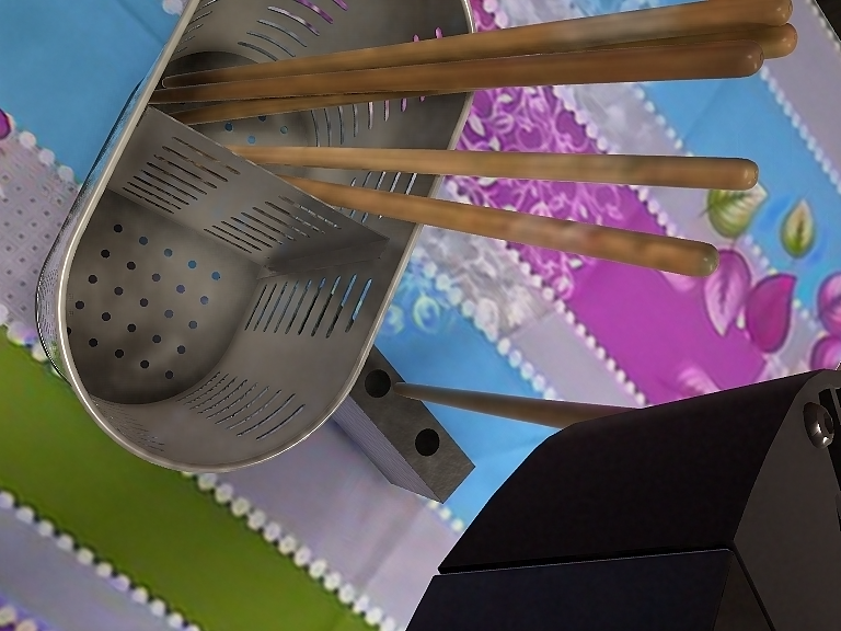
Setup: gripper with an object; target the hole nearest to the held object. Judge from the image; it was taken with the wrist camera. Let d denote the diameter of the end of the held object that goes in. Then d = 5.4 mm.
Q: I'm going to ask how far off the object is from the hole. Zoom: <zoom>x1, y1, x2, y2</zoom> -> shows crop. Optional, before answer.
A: <zoom>350, 330, 460, 440</zoom>
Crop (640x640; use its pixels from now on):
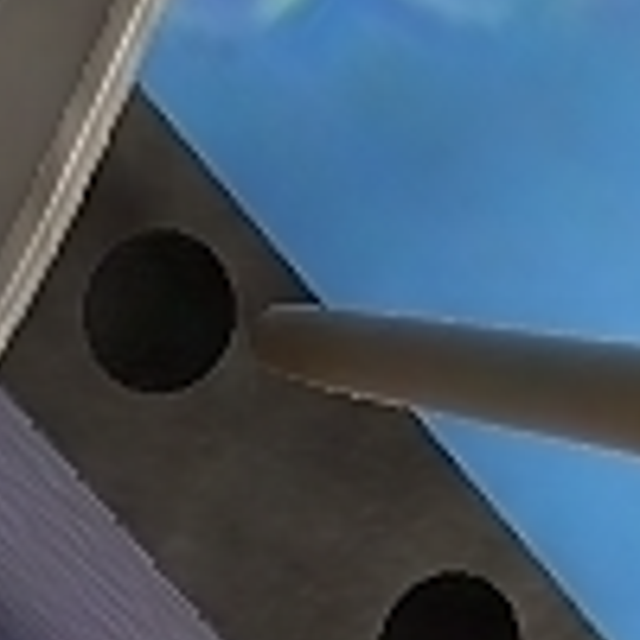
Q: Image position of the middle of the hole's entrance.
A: [159, 312]
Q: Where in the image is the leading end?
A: [271, 337]
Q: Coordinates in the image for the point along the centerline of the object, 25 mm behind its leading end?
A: [392, 355]
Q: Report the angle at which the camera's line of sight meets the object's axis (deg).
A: 17
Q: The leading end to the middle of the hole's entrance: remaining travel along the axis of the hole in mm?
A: 2.5 mm
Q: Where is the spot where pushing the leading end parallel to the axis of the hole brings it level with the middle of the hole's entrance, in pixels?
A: [255, 335]
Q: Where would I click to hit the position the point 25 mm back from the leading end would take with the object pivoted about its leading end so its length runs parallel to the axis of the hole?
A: [452, 365]
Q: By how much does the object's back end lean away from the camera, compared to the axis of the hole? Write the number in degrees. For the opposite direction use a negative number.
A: -9
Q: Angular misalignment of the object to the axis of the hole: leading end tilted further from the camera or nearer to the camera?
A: Further
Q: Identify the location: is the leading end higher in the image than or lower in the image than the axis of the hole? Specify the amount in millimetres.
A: 0.6 mm lower
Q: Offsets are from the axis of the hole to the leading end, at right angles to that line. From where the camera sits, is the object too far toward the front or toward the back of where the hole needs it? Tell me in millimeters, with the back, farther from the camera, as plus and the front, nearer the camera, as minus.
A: +6.9 mm
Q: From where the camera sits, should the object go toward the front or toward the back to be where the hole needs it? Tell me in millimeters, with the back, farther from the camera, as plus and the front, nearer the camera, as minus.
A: -6.9 mm
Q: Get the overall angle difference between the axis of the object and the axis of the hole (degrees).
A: 9
